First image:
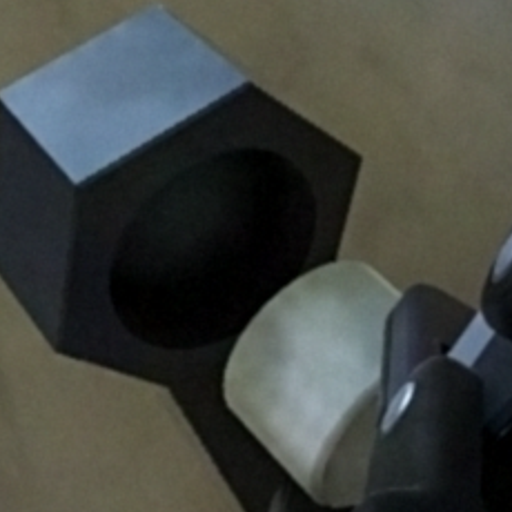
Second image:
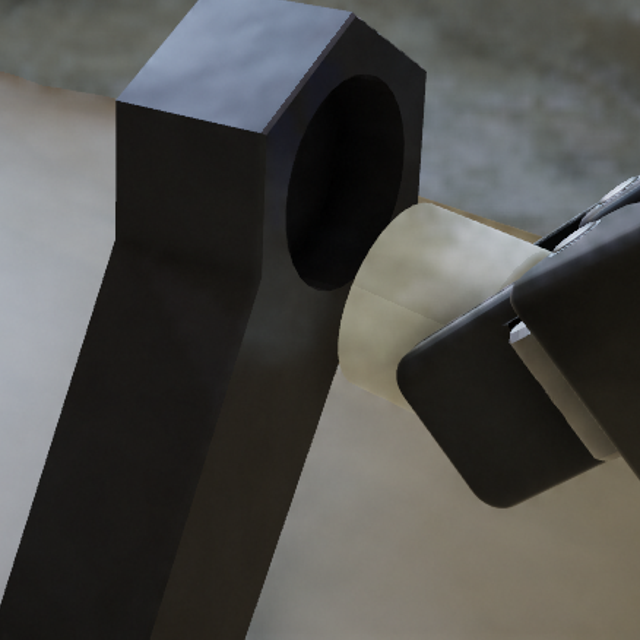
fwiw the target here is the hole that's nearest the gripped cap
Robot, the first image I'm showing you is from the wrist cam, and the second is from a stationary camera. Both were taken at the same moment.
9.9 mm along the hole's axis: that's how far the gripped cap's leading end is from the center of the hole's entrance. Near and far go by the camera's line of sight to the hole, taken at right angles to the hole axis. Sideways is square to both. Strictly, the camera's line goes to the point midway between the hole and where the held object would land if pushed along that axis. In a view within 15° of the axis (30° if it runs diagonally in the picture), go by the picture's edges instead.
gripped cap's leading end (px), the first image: (306, 341)
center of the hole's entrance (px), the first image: (218, 253)
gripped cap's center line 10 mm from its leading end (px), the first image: (354, 390)
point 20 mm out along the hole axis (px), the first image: (303, 342)
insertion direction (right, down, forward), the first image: [-0.59, -0.55, 0.60]
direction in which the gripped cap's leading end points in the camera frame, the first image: [-0.64, -0.59, 0.48]
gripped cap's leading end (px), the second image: (394, 294)
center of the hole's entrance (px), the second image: (347, 183)
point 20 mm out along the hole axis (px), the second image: (481, 215)
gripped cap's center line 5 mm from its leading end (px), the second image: (426, 309)
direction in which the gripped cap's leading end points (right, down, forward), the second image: [-0.77, -0.35, 0.53]
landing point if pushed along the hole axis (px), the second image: (330, 277)
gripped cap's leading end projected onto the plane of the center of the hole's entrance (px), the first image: (266, 300)
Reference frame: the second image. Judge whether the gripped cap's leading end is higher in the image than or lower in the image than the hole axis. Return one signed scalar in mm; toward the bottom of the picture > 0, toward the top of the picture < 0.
13
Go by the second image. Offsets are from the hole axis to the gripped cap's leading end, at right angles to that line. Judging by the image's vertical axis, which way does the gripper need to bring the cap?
Up
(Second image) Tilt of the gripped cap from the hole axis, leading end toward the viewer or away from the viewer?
toward
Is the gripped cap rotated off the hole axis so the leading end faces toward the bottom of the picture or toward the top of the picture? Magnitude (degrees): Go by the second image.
8° up
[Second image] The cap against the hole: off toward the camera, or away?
away
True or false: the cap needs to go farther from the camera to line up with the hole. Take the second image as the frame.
False
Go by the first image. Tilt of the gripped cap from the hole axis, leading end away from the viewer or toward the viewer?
toward
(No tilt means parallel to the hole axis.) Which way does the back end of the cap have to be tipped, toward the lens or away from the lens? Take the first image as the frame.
Toward the lens
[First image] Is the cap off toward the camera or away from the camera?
away from the camera
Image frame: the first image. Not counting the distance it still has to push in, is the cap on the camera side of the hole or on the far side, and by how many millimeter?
On the far side, 13 mm.
